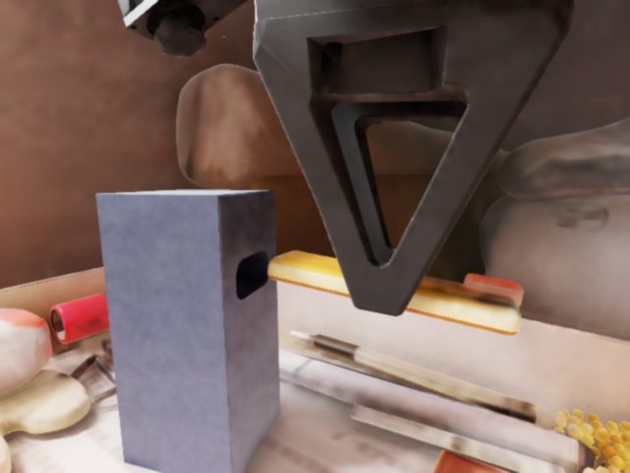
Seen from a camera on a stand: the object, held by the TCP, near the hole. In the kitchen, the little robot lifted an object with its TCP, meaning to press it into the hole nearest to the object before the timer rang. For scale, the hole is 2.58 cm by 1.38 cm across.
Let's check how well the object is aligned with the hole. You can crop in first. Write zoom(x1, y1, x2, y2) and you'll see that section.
zoom(120, 93, 500, 473)
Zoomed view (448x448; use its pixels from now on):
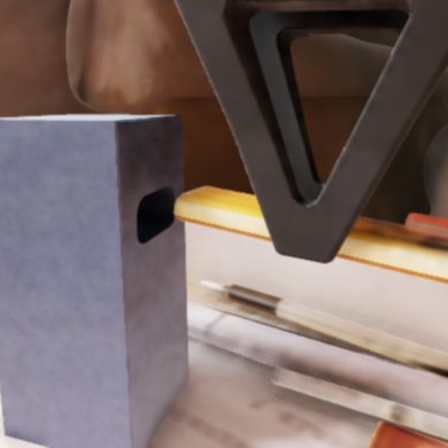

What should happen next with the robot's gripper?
Tilt the object's tail end 7° toward the top of the picture and 3° away from the viewer, pivoting on its leading end. Move the object 4 mm toward the bottom of the picture and 2 mm toward the viewer. Then guide it straight in.

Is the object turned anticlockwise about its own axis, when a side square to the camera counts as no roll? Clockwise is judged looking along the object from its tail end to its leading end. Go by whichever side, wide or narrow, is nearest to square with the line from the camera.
Yes

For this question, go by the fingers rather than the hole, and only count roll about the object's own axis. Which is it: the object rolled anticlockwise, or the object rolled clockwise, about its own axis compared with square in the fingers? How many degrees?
2° clockwise

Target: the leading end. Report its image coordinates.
(186,200)

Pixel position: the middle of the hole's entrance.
(157,212)

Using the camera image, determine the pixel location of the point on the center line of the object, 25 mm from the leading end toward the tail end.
(264,217)

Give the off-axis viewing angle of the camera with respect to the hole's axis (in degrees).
64

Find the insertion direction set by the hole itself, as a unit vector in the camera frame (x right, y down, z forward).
[-0.96, -0.04, 0.28]

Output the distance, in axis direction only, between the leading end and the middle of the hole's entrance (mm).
8

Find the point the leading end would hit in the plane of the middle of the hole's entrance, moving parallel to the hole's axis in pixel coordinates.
(162,199)
